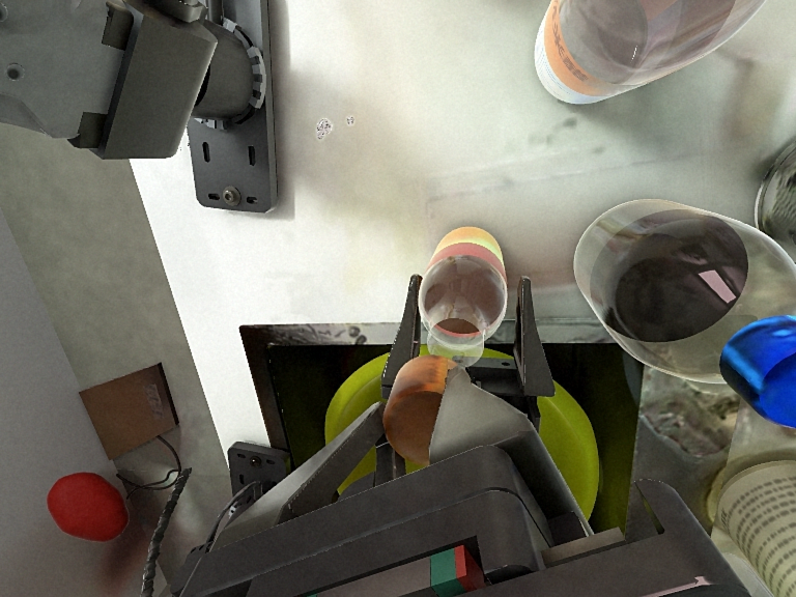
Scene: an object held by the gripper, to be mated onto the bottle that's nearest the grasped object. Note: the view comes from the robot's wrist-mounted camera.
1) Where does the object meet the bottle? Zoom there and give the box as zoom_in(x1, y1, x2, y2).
zoom_in(330, 270, 550, 490)
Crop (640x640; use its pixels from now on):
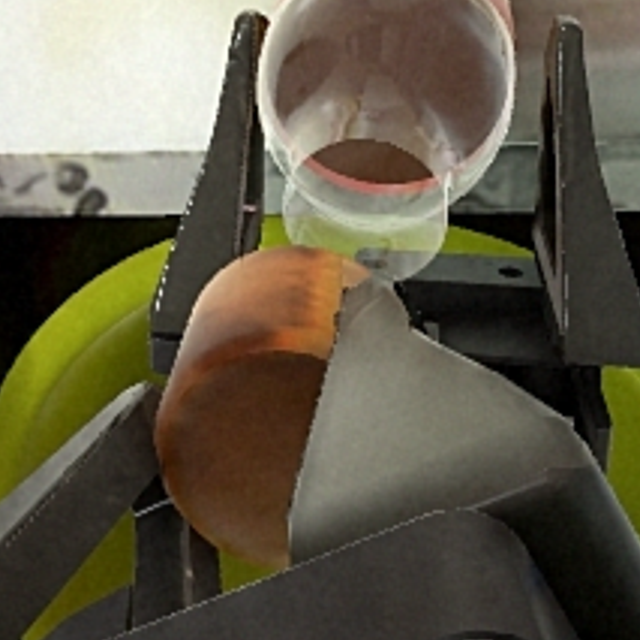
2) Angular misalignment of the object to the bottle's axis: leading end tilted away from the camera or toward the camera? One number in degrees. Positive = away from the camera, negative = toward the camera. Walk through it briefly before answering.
Leading end at (297,351)
20 mm back along its center line: (288,424)
If it were straight, that would be at (278,441)
The difference has a component of 18.1 px toward the camera
At about 6.52 px/mm, that's 18.1 / 6.52 = 2.8 mm
Its tail end leans asin(2.8 / 20) = 8° that way, so its leading end points away from the camera
Final answer: +8
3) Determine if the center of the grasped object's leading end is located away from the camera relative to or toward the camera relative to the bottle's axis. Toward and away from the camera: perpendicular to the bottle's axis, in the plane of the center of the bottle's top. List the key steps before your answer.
Leading end at (297,351), bottle at (364,214)
Gap along the axis ≈ 25.2 mm
Pushed straight on, it lands at (315,262)
Its miss has a component of 56.7 px away from the camera
Scale that way ≈ 5.52 px/mm
Offset = 56.7 / 5.52 = 10.3 mm
Final answer: Away
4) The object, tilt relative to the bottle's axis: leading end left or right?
Left
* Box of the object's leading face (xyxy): [187, 245, 411, 452]
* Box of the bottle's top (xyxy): [282, 139, 448, 286]
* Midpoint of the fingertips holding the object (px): (275,365)
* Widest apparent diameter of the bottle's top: 167 px
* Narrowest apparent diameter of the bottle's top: 146 px
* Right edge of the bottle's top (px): (447,230)
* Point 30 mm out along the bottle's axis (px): (349,317)
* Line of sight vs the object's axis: 27 deg
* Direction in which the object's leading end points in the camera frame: [0.14, -0.23, 0.96]
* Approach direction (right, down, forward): [0.20, -0.35, 0.92]
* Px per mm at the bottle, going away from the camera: 5.7
